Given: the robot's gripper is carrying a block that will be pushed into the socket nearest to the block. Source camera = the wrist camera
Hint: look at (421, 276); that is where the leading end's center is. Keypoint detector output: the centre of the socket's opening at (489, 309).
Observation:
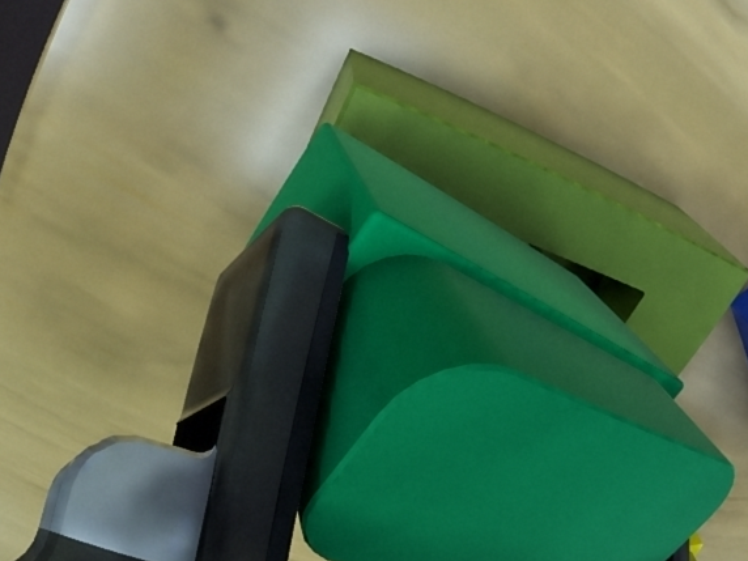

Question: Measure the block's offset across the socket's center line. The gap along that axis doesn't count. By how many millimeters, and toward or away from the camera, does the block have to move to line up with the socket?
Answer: 18.4 mm away from the camera.

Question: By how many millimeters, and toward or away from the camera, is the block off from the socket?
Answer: 18.4 mm toward the camera.

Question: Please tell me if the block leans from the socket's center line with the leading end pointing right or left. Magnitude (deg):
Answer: left, 9 degrees

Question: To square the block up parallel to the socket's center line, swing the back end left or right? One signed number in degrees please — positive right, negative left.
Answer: -9

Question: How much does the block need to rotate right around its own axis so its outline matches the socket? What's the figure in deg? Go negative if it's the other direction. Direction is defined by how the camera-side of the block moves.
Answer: -11

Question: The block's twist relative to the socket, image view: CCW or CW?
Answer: CW

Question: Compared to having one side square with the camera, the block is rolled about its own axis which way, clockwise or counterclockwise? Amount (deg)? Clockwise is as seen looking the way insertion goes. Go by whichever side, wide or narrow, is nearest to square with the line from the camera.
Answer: counterclockwise, 27 degrees
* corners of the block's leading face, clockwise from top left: (324, 119), (579, 277), (491, 388), (229, 273)
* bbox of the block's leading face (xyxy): [229, 119, 579, 388]
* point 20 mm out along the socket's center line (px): (513, 367)
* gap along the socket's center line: 8.7 mm
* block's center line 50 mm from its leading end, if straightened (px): (473, 484)
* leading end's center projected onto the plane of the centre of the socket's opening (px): (416, 254)
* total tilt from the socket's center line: 9 degrees
